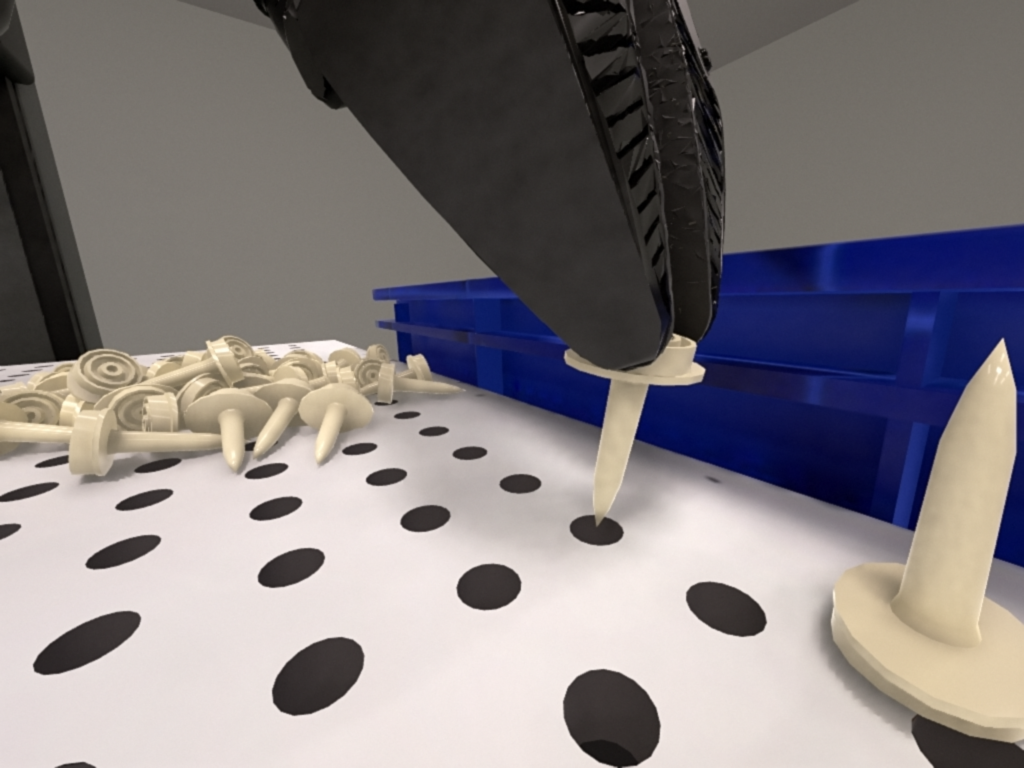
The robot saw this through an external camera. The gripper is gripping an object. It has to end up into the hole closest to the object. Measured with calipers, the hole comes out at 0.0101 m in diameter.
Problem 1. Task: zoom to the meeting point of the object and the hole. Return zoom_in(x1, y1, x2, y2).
zoom_in(480, 350, 730, 600)
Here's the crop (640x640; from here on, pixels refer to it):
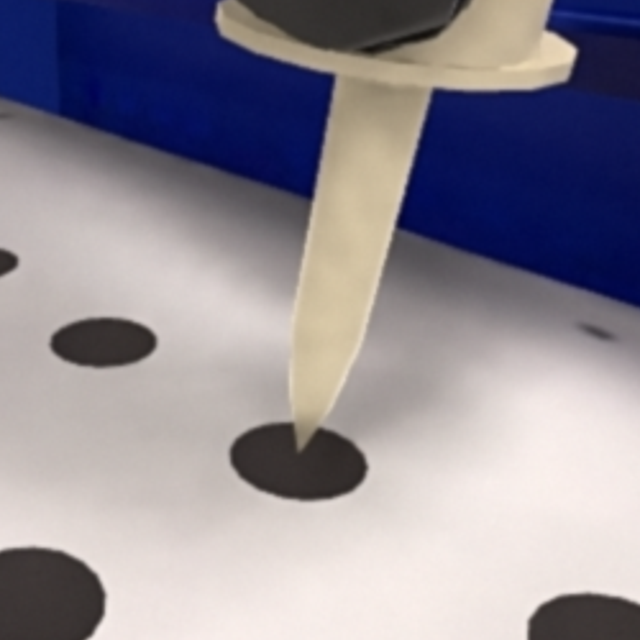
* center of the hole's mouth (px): (297, 459)
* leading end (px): (298, 453)
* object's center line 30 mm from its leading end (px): (384, 79)
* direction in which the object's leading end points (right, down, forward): [-0.12, 0.94, 0.33]
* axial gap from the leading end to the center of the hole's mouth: 0.4 mm
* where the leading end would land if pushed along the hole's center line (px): (298, 458)
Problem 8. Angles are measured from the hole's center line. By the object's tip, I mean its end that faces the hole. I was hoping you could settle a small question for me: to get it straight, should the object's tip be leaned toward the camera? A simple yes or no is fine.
Yes
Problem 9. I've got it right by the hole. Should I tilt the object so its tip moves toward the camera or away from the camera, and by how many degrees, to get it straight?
Tip toward the camera, 5°
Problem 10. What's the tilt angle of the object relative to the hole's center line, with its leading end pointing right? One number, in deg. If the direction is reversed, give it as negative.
-9
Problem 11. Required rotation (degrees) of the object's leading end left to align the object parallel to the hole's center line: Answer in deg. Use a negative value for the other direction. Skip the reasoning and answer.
-9
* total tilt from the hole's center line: 11°
